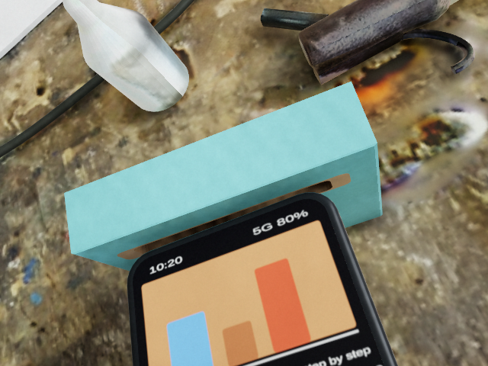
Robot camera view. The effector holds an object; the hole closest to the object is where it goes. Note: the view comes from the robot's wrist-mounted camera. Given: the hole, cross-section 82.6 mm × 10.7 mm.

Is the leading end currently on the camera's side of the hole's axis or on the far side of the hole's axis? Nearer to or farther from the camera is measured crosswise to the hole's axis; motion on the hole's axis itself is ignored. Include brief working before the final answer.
Leading end at (225, 227), hole at (231, 219)
Gap along the axis ≈ 5.1 mm
Pushed straight in, it lands at (222, 214)
Its miss has a component of 6.9 px towards the camera
Scale that way ≈ 0.87 px/mm
Offset = 6.9 / 0.87 = 7.9 mm
Final answer: camera's side
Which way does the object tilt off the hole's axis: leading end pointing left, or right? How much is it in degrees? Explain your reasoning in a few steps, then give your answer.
Leading end at (225, 227)
30 mm back along its center line: (241, 302)
If it were straight, that would be at (245, 306)
The difference has a component of 2.6 px left
At about 2.92 px/mm, that's 2.6 / 2.92 = 0.9 mm
Its tail end leans asin(0.9 / 30) = 2° that way, so its leading end points right
Final answer: right, 2°
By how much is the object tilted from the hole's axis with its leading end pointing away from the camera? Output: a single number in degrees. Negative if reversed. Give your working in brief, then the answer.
Leading end at (225, 227)
30 mm back along its center line: (241, 302)
If it were straight, that would be at (245, 306)
The difference has a component of 2.8 px towards the camera
At about 0.48 px/mm, that's 2.8 / 0.48 = 5.8 mm
Its tail end leans asin(5.8 / 30) = 11° that way, so its leading end points away from the camera
Final answer: 11
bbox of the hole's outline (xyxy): [134, 181, 331, 253]
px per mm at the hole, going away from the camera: 0.8
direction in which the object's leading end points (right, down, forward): [-0.21, -0.80, 0.57]
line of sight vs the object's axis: 60°
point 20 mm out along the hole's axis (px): (243, 267)
